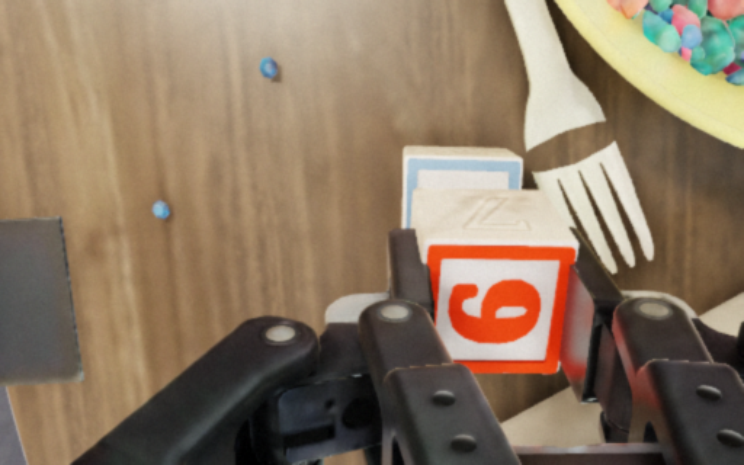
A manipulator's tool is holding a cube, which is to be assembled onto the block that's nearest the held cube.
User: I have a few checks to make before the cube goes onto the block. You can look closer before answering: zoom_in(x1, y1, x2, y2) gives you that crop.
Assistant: zoom_in(310, 90, 580, 360)
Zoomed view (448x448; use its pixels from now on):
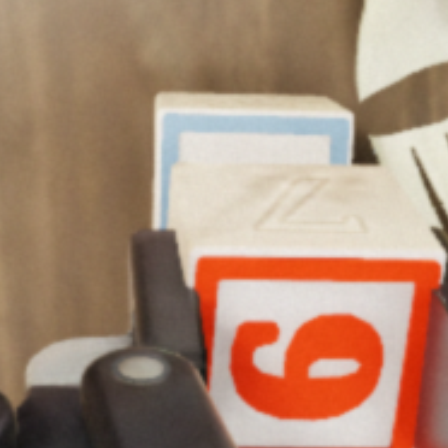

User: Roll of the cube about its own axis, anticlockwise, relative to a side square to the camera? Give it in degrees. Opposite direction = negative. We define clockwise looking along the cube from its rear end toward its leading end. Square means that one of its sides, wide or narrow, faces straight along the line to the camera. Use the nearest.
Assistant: -22.3

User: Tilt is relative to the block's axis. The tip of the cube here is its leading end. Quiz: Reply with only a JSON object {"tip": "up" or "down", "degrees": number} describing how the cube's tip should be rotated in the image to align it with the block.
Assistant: {"tip": "down", "degrees": 12.8}

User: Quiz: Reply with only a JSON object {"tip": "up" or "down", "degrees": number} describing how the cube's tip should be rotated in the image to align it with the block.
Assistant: {"tip": "down", "degrees": 12.8}

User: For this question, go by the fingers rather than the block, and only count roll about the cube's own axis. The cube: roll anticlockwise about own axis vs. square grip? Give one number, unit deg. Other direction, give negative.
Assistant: -1.6

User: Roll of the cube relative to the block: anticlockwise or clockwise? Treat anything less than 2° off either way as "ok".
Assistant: ok

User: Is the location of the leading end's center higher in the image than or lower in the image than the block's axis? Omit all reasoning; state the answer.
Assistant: lower

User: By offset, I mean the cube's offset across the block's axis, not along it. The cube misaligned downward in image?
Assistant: Yes
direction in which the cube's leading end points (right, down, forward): [-0.03, -0.40, 0.92]
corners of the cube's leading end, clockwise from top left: (168, 159), (391, 163), (366, 358), (158, 355)
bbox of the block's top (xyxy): [157, 113, 351, 302]
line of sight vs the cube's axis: 26.3°
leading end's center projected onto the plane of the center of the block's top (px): (260, 240)
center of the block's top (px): (252, 209)

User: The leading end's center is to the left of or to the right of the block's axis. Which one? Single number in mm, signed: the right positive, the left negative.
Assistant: 1

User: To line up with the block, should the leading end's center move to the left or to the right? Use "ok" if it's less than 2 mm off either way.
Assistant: ok
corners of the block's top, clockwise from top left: (161, 113), (351, 116), (342, 302), (157, 298)
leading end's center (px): (271, 262)

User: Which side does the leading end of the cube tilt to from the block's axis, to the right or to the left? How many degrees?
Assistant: 3.1° left

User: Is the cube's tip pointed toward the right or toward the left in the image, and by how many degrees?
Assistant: Toward the left, 3.1°

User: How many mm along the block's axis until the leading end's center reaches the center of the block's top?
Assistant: Unclear from nearly end-on: about 13 to 34 mm. A look from the side would settle it.
